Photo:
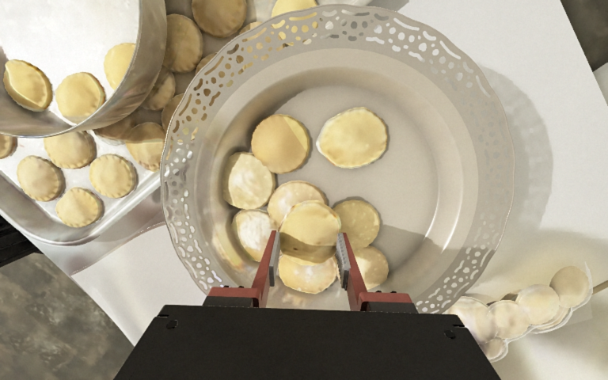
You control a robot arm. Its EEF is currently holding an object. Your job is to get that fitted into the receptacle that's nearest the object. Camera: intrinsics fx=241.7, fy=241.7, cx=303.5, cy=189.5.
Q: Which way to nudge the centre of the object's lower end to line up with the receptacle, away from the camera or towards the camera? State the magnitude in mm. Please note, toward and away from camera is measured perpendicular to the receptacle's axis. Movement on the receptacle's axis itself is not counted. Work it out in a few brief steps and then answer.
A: Leading end at (309, 233), receptacle at (348, 198)
Gap along the axis ≈ 9.8 mm
Pushed straight in, it lands at (309, 229)
Its miss has a component of 22.2 px away from the camera
Scale that way ≈ 1.11 px/mm
Offset = 22.2 / 1.11 = 20.0 mm
Answer: Towards, 20.0 mm
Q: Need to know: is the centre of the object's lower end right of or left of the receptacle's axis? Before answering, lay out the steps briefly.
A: Leading end at (309, 233), receptacle at (348, 198)
Gap along the axis ≈ 9.8 mm
Pushed straight in, it lands at (309, 229)
Its miss has a component of 44.8 px left
Scale that way ≈ 1.18 px/mm
Offset = 44.8 / 1.18 = 38.0 mm
Answer: Left
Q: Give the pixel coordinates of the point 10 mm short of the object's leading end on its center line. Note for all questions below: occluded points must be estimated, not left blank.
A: (310, 240)
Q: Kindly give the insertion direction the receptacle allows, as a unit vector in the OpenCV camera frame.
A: [0.03, -0.24, 0.97]
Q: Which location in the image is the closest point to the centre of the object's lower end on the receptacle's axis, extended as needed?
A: (350, 201)
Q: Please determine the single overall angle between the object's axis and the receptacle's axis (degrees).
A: 6°
